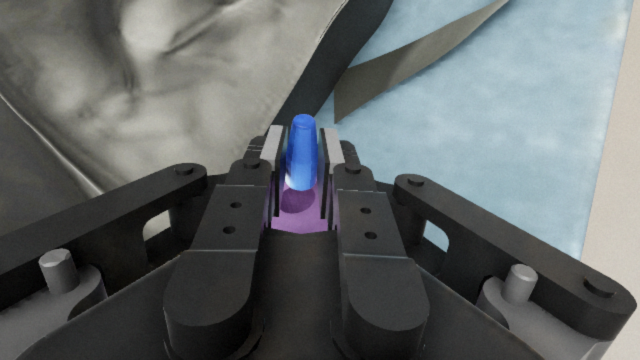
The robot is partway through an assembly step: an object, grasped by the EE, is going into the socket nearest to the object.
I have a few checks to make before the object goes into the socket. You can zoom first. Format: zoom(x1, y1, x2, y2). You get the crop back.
zoom(230, 60, 390, 220)
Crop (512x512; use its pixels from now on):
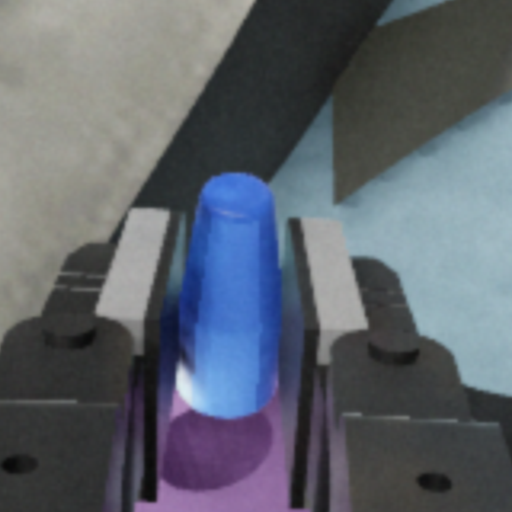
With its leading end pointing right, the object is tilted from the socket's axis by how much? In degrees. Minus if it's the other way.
-13
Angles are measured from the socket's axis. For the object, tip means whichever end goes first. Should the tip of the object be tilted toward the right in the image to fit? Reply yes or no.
yes
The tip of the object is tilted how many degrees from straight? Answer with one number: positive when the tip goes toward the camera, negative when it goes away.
-10°
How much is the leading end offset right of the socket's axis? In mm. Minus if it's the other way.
4.8
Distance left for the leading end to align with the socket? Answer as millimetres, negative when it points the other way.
4.8
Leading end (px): (226, 381)
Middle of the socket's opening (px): (212, 444)
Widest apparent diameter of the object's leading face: 102 px
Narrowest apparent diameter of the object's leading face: 75 px
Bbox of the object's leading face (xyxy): [175, 344, 277, 420]
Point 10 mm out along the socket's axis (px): (196, 396)
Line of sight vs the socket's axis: 47°
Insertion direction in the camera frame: [0.18, 0.73, 0.66]
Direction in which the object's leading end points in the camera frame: [-0.08, 0.67, 0.74]
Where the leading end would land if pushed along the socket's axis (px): (244, 443)
